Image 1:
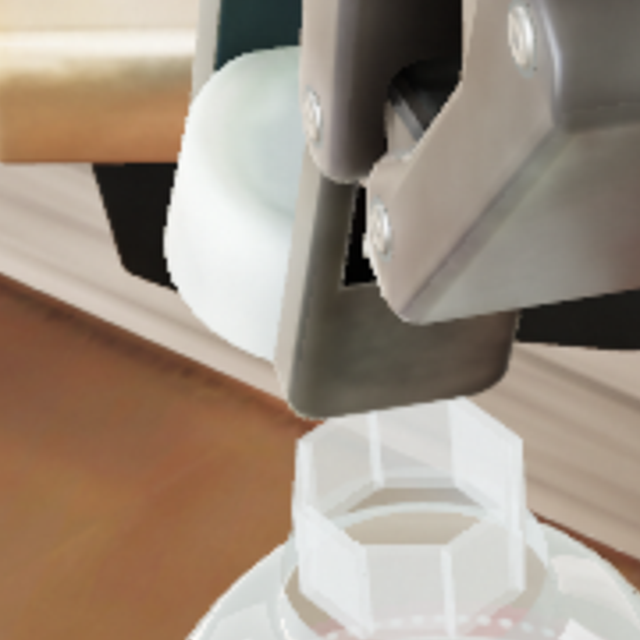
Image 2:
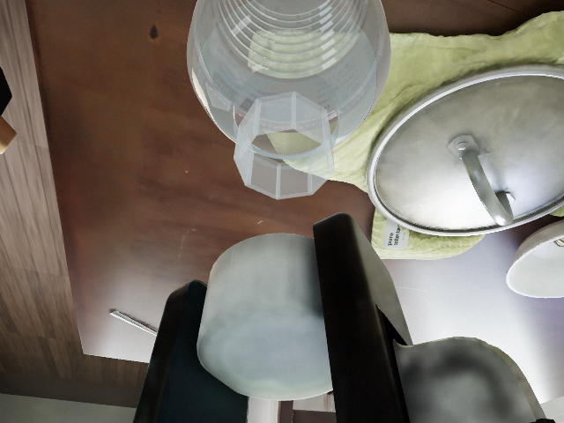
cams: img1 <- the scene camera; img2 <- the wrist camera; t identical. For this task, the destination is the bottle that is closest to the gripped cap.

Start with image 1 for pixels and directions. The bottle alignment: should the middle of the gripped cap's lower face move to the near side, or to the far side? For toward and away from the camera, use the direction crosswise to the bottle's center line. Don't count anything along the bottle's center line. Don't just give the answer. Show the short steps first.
Image 1: leading end at (316, 256), bottle at (408, 473)
Image 2: leading end at (281, 287), bottle at (285, 165)
Let g be the gap along the axis, d the offset away from image 1's camera, and s the offset to the right in image 1
s ≈ -7.3 mm
In image 1 it looks 21.9 mm out along the axis: 0.69 g + 0.72 d + 0.01 s = 21.9
In image 2 it looks 0.0 mm across the axis (right is positive): -0.94 d - 0.35 s = 0.0
Solving: g = 29.0 mm, d = 2.7 mm
Answer: Near side
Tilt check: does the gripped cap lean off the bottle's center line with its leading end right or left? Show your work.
Leading end at (316, 256)
10 mm back along its center line: (330, 187)
If it were straight, that would be at (309, 181)
The difference has a component of 20.1 px right
At about 10.4 px/mm, that's 20.1 / 10.4 = 1.9 mm
Its rear end leans asin(1.9 / 10) = 11° that way, so its leading end points left
Answer: Left
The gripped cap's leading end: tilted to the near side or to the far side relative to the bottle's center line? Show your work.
Leading end at (316, 256)
10 mm back along its center line: (330, 187)
If it were straight, that would be at (309, 181)
The difference has a component of 5.9 px to the near side
At about 6.98 px/mm, that's 5.9 / 6.98 = 0.8 mm
Its rear end leans asin(0.8 / 10) = 5° that way, so its leading end points to the far side
Answer: Far side
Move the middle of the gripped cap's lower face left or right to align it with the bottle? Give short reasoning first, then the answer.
Leading end at (316, 256), bottle at (408, 473)
Gap along the axis ≈ 28.9 mm
Pushed straight on, it lands at (336, 461)
Its miss has a component of 71.3 px left
Scale that way ≈ 9.83 px/mm
Offset = 71.3 / 9.83 = 7.3 mm
Answer: Right
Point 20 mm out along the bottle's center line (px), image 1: (397, 334)
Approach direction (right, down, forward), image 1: [0.07, 0.71, 0.70]
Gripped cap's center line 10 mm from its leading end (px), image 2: (281, 328)
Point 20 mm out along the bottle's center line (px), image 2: (283, 230)
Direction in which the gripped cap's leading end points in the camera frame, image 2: [0.01, -0.60, 0.80]
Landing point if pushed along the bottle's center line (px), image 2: (284, 187)
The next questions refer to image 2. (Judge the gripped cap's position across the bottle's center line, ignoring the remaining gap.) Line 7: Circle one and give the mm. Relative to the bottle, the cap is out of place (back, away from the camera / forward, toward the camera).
Back, away from the camera, 7.7 mm
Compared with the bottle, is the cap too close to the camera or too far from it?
Too far
